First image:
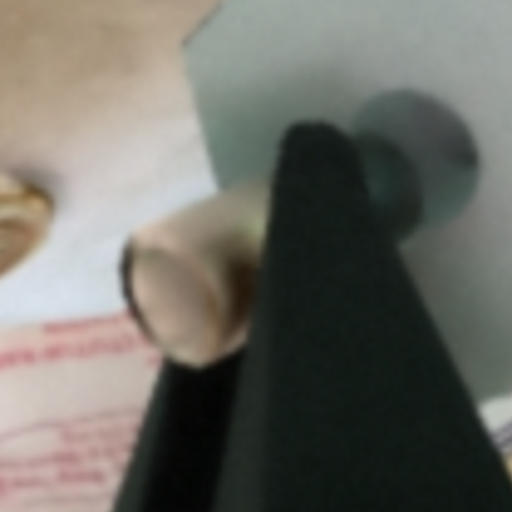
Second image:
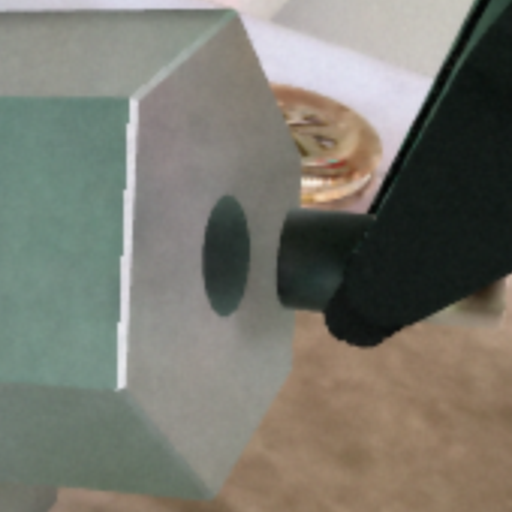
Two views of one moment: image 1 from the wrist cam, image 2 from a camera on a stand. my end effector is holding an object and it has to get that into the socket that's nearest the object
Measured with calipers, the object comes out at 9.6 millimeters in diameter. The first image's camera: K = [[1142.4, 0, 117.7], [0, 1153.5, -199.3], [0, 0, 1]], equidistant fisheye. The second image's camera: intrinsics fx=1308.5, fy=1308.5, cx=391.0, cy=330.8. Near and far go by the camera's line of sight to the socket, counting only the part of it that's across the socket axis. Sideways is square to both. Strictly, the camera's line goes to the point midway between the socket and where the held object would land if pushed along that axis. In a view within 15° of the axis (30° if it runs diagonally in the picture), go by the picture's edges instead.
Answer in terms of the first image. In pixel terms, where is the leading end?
(373,189)

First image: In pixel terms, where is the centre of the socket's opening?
(411,159)

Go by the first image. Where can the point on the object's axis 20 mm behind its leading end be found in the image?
(173,295)

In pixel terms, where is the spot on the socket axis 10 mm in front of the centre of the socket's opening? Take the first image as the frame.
(348,210)

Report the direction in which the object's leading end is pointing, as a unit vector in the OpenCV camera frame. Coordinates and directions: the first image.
[0.76, -0.10, 0.64]

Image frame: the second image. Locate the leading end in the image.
(286,257)

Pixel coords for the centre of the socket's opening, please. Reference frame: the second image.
(227,256)

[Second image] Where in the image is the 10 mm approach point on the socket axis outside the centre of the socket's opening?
(328,260)

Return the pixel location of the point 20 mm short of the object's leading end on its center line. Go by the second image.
(501,278)

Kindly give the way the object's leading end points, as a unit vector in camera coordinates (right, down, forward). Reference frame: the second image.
[-0.99, -0.10, 0.11]

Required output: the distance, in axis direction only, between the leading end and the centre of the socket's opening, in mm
6 mm

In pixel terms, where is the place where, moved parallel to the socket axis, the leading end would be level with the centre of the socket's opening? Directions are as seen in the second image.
(228,255)

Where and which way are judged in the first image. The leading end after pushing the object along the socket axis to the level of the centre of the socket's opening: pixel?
(408,160)

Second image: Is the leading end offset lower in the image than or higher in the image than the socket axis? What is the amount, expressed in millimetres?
0 mm

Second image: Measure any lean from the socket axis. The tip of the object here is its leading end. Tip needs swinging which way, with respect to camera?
Away from the camera.

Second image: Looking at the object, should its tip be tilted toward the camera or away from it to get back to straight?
away
